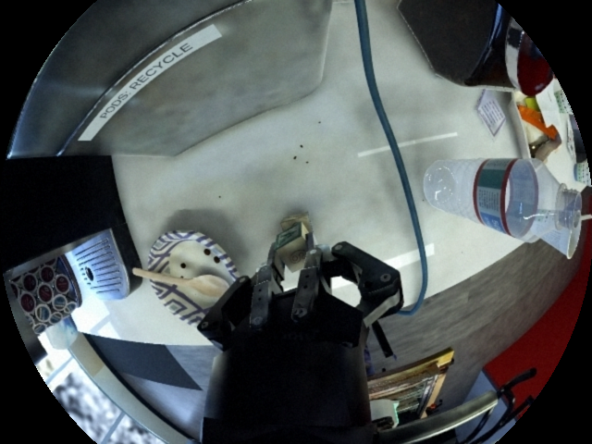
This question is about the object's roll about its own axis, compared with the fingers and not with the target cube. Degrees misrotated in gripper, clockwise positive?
-8°

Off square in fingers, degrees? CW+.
-8°

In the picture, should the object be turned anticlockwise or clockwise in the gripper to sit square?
clockwise

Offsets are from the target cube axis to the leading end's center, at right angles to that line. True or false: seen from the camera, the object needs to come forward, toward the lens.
True

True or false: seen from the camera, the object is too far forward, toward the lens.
False

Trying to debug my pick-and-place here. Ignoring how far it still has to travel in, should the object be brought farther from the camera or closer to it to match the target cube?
Closer

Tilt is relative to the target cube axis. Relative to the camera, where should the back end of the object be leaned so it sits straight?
Toward the camera

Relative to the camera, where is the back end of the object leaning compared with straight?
Away from the camera

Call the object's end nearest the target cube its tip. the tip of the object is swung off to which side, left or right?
left

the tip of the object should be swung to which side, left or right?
right

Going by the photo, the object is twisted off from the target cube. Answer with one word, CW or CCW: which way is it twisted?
CCW

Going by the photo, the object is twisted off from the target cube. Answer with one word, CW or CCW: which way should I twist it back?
CW
